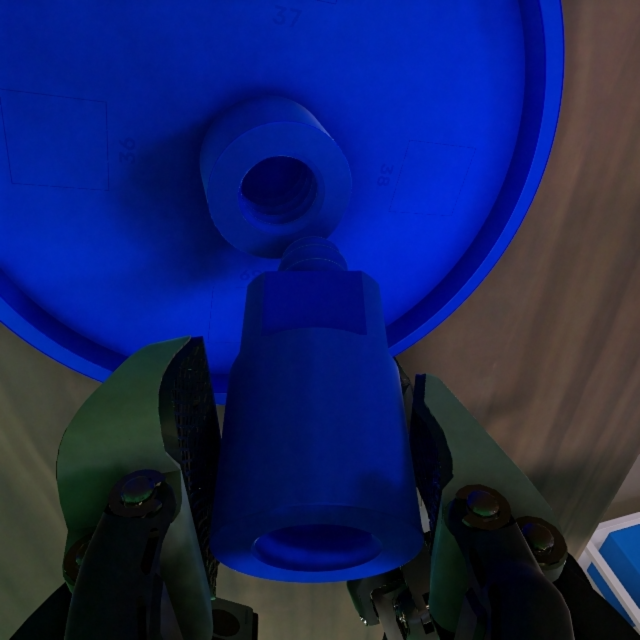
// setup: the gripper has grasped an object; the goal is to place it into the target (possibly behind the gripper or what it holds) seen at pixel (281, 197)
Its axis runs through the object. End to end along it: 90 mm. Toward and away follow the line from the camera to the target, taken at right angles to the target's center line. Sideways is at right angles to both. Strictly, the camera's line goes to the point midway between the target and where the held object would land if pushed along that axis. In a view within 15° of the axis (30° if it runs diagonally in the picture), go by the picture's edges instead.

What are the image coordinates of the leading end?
(312, 255)
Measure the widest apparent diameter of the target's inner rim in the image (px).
87
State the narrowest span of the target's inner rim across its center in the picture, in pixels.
79
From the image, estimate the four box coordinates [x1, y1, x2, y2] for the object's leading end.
[284, 233, 340, 276]
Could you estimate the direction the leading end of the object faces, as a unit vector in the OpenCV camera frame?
[-0.02, -0.74, 0.68]
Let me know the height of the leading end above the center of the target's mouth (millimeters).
4
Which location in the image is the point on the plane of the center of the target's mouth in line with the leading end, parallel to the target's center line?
(309, 249)
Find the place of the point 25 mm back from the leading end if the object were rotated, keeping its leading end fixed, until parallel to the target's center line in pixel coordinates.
(335, 300)
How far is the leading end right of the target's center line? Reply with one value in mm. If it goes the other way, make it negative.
1
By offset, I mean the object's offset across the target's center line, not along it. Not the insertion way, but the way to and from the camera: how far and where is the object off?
21 mm too far from the camera
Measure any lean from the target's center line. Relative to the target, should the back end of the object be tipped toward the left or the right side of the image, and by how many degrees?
Toward the right side, 16 degrees
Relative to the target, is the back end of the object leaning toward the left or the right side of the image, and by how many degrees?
Toward the left side, 16 degrees
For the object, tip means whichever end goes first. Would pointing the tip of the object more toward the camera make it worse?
Yes
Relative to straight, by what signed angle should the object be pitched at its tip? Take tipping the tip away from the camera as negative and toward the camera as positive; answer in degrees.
-4°
